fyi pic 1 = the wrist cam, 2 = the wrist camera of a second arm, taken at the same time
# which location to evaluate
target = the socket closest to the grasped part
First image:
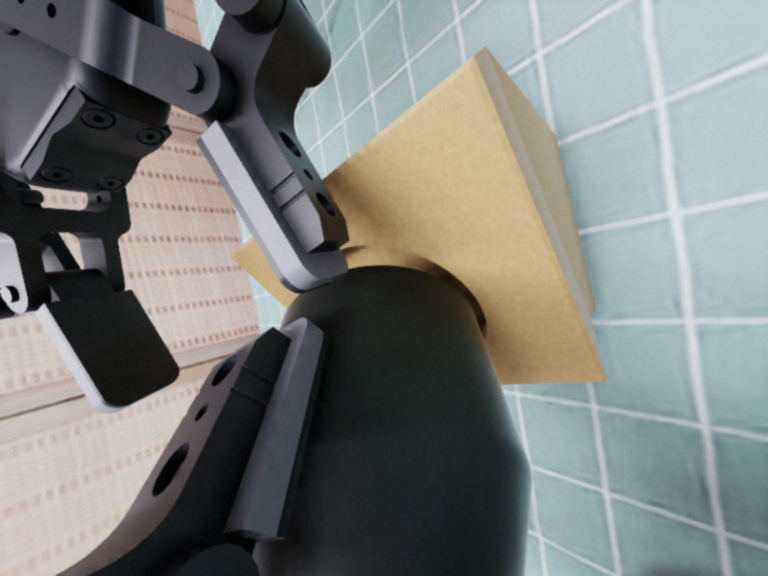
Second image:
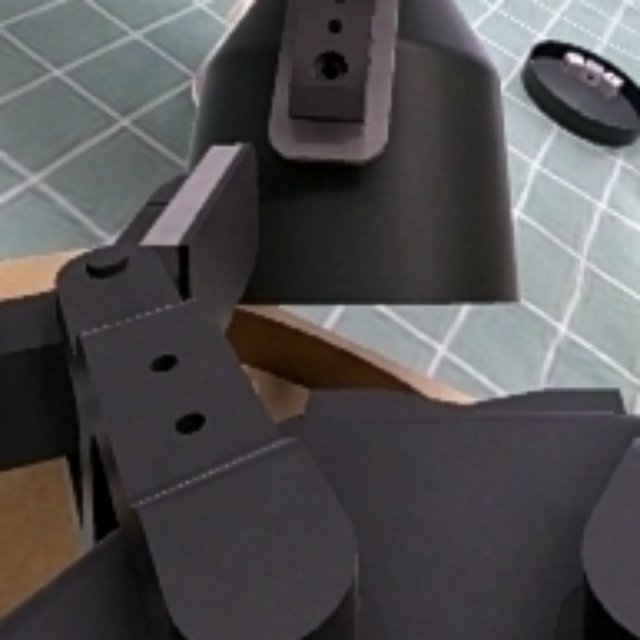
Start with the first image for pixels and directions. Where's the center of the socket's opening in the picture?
(391, 320)
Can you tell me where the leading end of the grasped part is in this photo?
(379, 348)
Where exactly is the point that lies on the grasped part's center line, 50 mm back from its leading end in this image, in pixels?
(384, 505)
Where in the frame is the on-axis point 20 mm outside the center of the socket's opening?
(375, 359)
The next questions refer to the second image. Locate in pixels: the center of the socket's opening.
(317, 378)
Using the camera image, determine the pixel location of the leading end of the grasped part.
(344, 303)
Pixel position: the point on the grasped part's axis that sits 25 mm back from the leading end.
(349, 181)
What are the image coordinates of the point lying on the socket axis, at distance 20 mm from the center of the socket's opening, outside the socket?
(355, 281)
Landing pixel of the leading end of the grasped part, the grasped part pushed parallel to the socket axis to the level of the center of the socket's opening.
(314, 377)
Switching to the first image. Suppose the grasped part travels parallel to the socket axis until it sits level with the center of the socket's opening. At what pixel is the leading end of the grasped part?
(391, 319)
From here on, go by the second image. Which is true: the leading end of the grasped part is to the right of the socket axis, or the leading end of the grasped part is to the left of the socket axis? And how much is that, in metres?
left, 0.0006 m
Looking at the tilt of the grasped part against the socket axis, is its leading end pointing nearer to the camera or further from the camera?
nearer
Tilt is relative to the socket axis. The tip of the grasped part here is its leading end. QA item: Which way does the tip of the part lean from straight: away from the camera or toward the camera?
The tip leans 7° toward the camera.
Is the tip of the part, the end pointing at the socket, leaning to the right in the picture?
Yes
